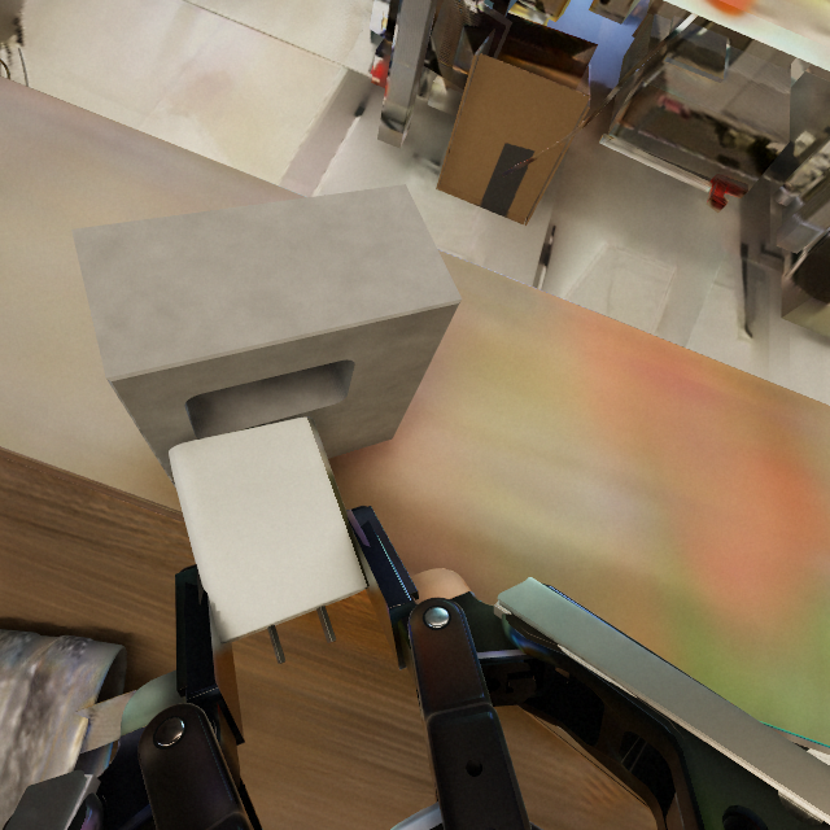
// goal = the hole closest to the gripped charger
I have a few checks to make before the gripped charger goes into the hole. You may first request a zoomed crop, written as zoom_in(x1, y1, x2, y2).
zoom_in(0, 260, 500, 760)
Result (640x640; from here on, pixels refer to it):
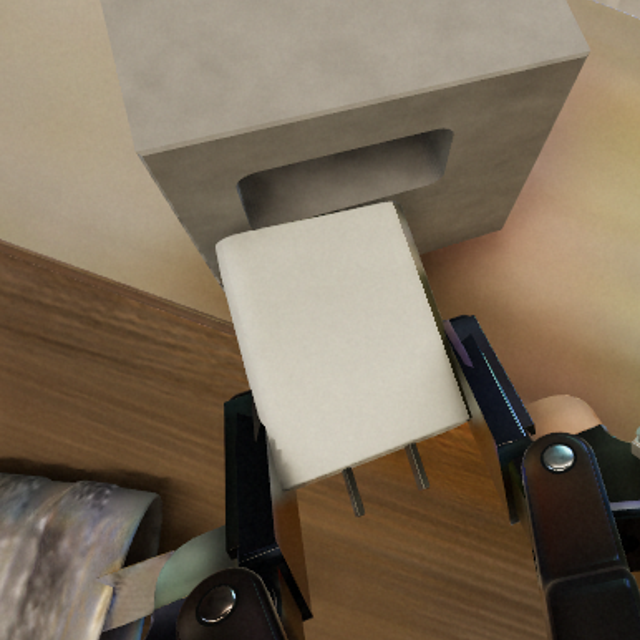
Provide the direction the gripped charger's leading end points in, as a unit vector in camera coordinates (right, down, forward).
[-0.36, -0.89, 0.28]
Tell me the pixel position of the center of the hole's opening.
(351, 180)
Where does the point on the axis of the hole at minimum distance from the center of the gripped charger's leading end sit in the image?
(351, 181)
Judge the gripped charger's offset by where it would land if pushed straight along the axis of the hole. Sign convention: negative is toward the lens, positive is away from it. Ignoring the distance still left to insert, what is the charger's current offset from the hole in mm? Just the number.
21.3
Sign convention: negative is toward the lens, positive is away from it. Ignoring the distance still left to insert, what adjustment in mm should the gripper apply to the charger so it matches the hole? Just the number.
-21.3
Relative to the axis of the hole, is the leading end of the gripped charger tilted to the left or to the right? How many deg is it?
0 deg
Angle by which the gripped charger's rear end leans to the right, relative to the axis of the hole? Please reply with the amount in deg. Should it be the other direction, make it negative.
0
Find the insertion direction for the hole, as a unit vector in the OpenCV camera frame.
[-0.37, -0.88, 0.30]
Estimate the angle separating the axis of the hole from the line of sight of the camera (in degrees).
66 deg
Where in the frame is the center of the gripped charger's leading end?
(310, 235)
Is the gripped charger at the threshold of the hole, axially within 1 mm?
yes
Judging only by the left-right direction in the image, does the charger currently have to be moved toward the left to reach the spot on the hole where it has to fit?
No
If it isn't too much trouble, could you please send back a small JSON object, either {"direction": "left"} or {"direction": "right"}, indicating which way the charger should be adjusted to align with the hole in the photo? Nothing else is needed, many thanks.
{"direction": "right"}
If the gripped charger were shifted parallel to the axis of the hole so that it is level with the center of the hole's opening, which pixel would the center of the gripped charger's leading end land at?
(310, 234)
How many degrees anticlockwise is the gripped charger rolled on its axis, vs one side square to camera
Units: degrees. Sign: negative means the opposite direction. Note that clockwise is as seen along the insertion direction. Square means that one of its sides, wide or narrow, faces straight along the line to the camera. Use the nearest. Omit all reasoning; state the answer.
-8
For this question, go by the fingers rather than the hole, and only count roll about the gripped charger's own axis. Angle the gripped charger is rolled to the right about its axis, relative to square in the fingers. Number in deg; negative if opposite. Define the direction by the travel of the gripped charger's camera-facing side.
+9
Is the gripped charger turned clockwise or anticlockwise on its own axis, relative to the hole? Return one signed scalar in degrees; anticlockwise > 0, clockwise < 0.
-6
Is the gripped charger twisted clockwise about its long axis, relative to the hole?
yes
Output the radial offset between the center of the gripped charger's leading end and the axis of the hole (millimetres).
23.9 mm
